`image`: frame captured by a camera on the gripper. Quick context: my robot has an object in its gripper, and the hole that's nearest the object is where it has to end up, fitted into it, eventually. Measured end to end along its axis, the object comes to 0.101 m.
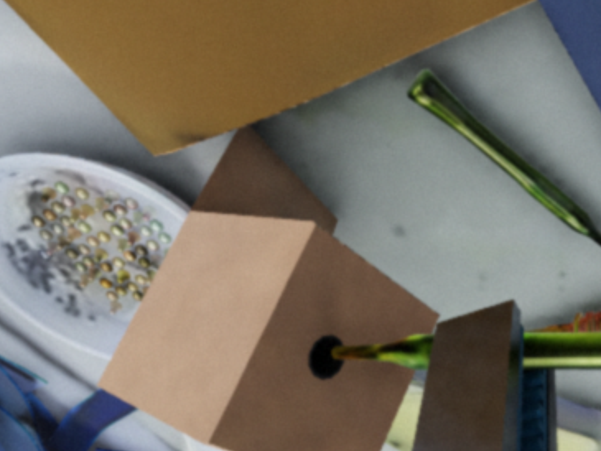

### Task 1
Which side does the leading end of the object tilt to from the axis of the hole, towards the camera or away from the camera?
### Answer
Towards
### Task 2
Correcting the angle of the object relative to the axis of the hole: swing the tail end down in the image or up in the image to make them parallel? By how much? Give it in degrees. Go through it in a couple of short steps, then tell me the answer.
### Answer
Leading end at [336, 352]
50 mm back along its center line: [514, 351]
If it were straight, that would be at [495, 398]
The difference has a component of 51.9 px up in the image
At about 5.07 px/mm, that's 51.9 / 5.07 = 10.2 mm
Its tail end leans asin(10.2 / 50) = 12° that way, so its leading end points down in the image
=> 12° down
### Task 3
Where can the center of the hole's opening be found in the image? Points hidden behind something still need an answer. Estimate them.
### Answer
[327, 357]
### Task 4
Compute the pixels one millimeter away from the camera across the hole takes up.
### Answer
3.2
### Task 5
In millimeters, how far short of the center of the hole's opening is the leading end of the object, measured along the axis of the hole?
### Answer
2.7 mm
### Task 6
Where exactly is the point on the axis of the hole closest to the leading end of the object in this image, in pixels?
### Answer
[334, 359]
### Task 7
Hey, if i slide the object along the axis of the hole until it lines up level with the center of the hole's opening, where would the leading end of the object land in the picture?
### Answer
[329, 350]
